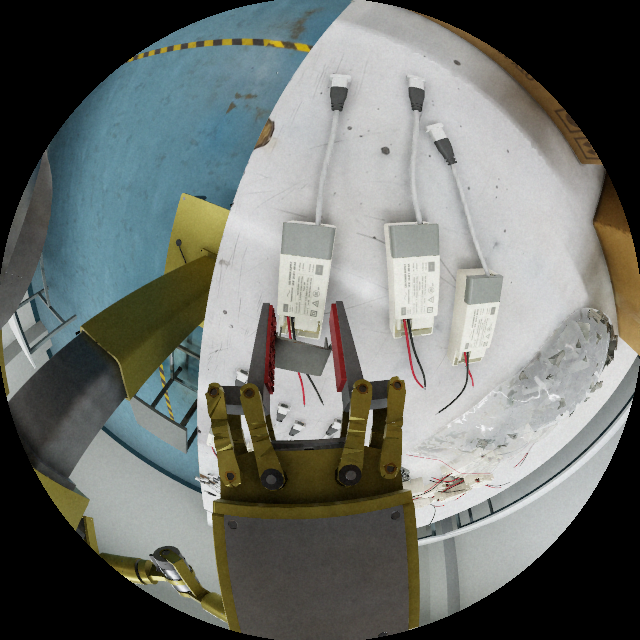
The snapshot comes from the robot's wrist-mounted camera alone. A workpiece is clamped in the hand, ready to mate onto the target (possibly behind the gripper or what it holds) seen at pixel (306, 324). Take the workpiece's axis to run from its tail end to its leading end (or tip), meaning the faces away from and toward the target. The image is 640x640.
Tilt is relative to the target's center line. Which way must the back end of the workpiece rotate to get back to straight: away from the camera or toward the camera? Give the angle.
Away from the camera, 4°
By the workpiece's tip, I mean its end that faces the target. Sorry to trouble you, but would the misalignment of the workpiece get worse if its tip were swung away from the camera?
Yes
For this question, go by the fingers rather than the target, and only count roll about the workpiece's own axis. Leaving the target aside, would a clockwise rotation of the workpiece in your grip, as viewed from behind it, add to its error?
Yes
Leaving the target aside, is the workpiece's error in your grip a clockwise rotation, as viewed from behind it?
Yes
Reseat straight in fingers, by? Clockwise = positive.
-17°
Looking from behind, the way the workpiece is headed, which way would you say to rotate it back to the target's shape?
Counterclockwise.
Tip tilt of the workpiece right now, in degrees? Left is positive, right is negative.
+9°
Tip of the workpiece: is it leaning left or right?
Left.
